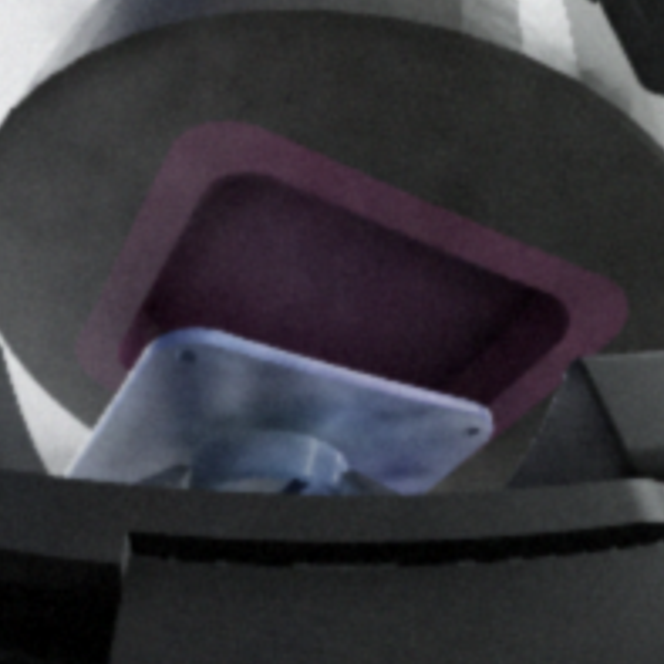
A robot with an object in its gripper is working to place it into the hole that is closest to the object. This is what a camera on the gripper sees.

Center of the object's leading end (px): (267, 459)
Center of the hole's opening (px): (327, 351)
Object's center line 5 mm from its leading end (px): (267, 481)
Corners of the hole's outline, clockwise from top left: (223, 154), (592, 311), (397, 479), (106, 367)
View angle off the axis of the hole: 53 deg
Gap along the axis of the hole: 13.8 mm
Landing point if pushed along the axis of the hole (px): (281, 402)

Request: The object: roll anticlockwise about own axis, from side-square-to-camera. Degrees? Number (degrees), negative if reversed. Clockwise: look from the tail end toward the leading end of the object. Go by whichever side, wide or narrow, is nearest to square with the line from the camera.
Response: -25

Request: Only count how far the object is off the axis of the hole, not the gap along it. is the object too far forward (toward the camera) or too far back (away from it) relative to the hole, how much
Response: too far back, 19.7 mm

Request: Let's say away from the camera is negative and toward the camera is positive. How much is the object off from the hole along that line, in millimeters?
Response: -19.7 mm

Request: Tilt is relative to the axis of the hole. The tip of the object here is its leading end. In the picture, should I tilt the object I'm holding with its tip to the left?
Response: No

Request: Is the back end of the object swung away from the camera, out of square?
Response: No

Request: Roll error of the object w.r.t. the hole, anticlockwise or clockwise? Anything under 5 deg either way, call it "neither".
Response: neither

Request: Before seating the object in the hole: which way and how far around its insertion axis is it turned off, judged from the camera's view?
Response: clockwise 2°
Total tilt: 10 deg
